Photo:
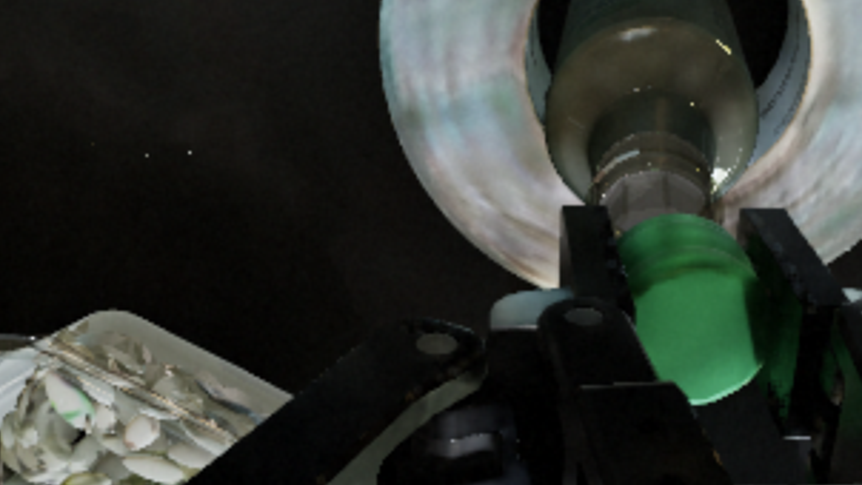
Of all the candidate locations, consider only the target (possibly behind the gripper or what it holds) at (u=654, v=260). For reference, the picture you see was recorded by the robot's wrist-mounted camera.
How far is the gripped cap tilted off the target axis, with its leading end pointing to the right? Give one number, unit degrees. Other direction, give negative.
-8

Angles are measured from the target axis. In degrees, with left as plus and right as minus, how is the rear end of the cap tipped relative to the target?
-8°

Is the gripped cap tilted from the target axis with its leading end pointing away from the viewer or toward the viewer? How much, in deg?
Away, 1 degree

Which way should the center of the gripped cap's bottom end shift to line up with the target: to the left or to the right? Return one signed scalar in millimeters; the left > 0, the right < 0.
3

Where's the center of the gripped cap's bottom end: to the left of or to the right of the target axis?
Right
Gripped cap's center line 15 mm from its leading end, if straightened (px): (674, 330)

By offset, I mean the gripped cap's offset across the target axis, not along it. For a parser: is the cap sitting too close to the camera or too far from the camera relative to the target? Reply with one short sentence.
It is too far from the camera.
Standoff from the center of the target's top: 5 mm
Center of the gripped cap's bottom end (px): (671, 283)
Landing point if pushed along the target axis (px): (670, 268)
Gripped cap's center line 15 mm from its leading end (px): (688, 327)
